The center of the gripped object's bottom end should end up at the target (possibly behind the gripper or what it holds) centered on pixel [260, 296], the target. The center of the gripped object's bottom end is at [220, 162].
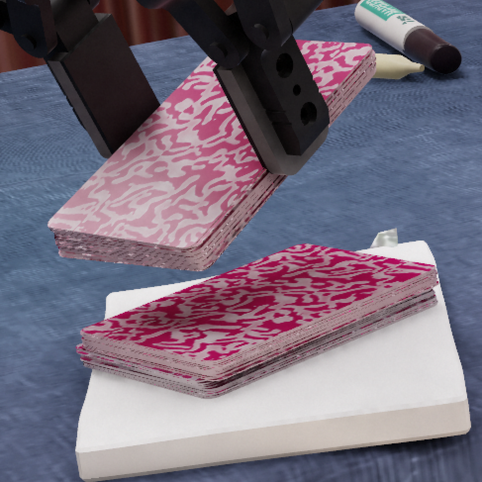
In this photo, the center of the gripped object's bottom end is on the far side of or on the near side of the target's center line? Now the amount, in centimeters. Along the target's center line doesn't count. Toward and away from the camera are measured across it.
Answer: 0.6 cm to the far side

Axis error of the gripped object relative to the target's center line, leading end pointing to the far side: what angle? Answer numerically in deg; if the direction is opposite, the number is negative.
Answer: 18

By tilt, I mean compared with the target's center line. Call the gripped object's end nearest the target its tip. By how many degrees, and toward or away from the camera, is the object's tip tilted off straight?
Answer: 18 degrees, away from the camera.

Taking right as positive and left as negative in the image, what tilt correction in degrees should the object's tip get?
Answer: -17°
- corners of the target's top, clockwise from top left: [73, 328], [301, 242], [442, 265], [213, 359]
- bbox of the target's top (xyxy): [73, 242, 442, 359]

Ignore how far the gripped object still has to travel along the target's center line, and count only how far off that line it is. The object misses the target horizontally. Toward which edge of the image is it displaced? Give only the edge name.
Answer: left

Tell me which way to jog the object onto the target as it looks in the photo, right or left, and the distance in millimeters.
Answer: Right, 6 millimeters
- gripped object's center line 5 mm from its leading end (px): [213, 148]

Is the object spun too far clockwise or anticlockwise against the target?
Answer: anticlockwise
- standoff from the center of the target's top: 3.8 cm
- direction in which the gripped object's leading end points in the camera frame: [0.36, 0.76, 0.54]
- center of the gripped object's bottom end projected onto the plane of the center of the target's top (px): [238, 293]
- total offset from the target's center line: 0.9 cm
